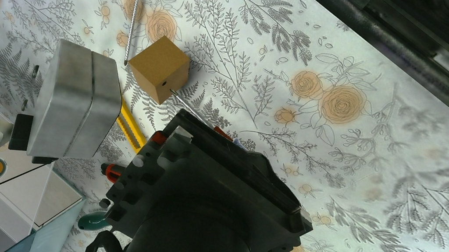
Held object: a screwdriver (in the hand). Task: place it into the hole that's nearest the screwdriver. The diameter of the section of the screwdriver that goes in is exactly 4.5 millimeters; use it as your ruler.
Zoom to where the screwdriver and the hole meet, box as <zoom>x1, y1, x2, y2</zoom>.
<zoom>120, 30, 220, 130</zoom>
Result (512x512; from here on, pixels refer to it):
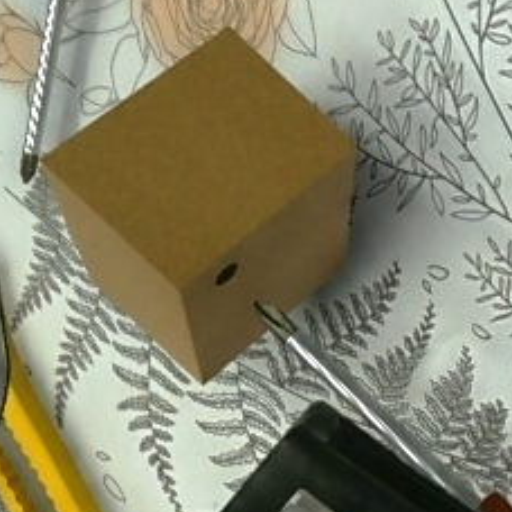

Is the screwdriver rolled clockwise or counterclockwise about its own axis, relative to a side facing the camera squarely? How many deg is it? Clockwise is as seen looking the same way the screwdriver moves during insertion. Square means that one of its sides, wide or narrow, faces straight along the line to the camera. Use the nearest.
Can't tell exactly from this view: probably between 43° clockwise and 2° counterclockwise. A closer look or another angle would help.

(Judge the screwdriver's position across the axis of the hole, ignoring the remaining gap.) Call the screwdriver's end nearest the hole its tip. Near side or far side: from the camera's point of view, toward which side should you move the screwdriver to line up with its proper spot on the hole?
Near side

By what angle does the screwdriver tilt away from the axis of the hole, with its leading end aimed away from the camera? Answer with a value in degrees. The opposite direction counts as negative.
-4

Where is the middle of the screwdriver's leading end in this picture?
(254,302)

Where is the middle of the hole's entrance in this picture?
(226,274)

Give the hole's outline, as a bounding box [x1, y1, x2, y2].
[215, 262, 237, 285]

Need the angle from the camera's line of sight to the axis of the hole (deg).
69°

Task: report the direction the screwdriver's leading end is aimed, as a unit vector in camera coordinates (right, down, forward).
[-0.73, -0.68, -0.06]

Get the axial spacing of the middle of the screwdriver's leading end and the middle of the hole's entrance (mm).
6.6 mm

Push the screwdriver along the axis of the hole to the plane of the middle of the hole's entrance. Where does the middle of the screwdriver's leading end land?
(229,278)
